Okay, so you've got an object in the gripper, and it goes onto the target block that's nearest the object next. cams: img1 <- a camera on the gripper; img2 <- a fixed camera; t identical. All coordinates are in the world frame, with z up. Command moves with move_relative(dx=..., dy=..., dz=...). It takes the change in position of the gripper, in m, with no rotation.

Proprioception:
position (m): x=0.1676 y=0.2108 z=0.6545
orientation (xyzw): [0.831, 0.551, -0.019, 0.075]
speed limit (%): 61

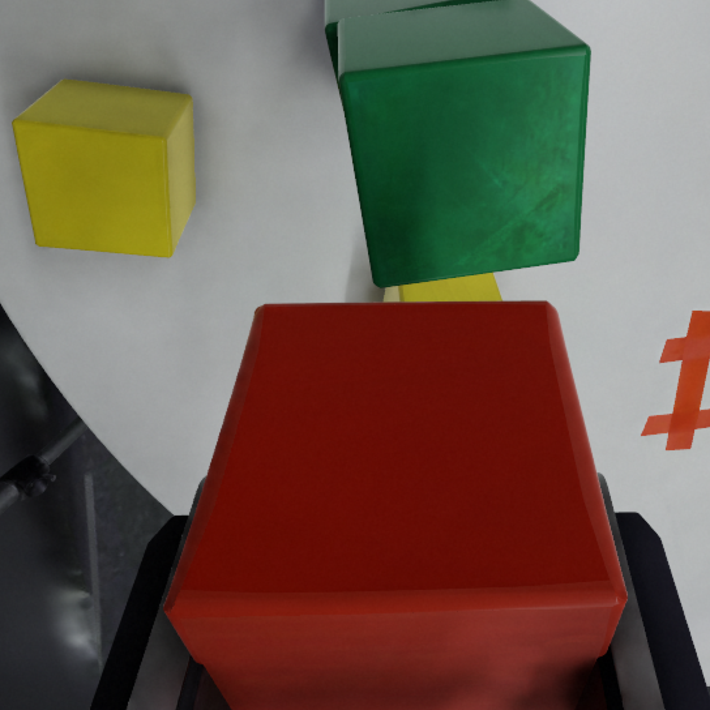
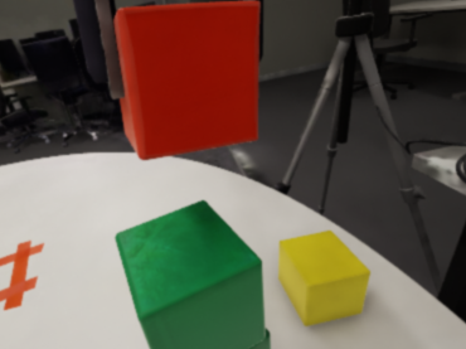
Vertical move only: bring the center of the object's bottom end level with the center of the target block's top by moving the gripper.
move_relative(dx=0.0000, dy=0.0000, dz=-0.0355)
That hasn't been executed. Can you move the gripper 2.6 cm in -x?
move_relative(dx=-0.0260, dy=0.0000, dz=0.0000)
